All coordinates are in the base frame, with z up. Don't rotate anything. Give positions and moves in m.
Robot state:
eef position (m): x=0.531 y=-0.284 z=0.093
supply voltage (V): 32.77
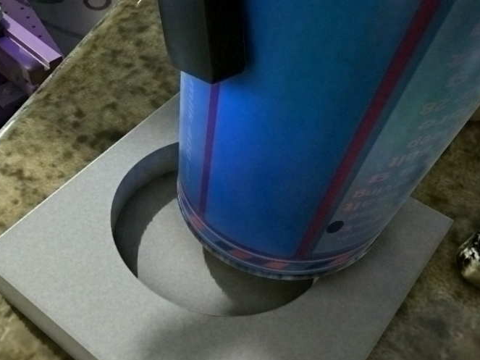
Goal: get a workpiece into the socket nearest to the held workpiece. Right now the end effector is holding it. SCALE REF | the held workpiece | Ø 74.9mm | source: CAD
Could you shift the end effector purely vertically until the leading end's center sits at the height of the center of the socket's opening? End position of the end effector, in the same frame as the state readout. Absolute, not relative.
x=0.531 y=-0.284 z=0.090
